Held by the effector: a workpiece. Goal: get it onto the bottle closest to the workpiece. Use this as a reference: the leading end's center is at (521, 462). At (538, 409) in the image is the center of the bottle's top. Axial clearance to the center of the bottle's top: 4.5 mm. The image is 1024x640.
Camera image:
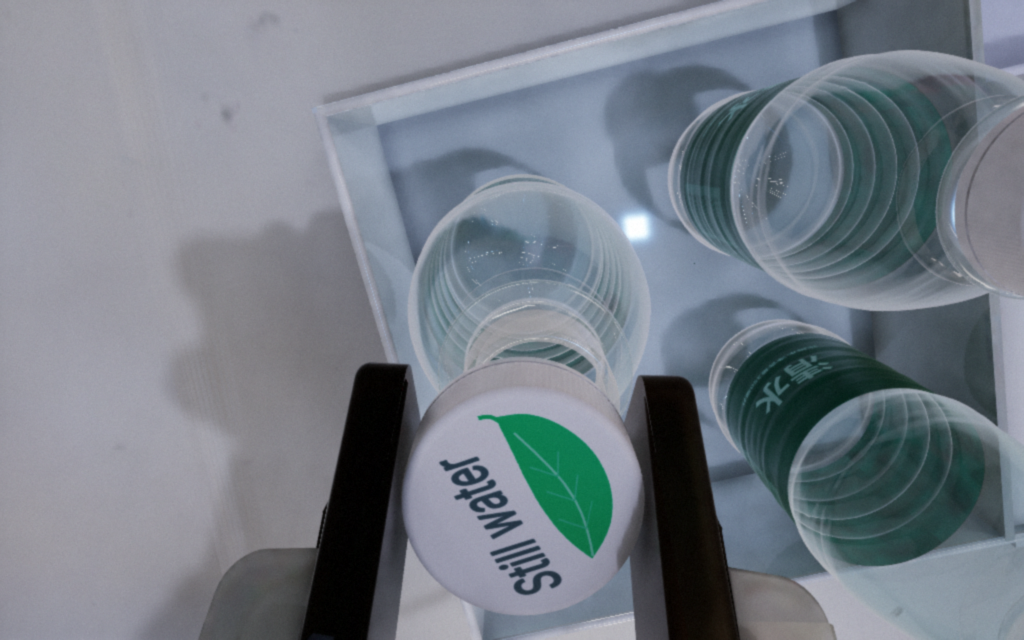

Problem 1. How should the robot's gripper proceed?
Swing the workpiece's rear end 5° away from the viewer, pivoting on its leading end. Move the workpiece 3.2 mm to the right and 6.5 mm toward the viewer. Then slide it straight on.
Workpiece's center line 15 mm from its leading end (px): (523, 505)
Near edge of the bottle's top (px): (533, 329)
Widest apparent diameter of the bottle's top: 164 px
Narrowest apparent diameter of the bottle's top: 153 px
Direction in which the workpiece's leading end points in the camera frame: [0.00, -0.16, 0.99]
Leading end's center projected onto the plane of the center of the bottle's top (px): (521, 449)
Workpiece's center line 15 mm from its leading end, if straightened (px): (523, 514)
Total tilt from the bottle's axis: 5°
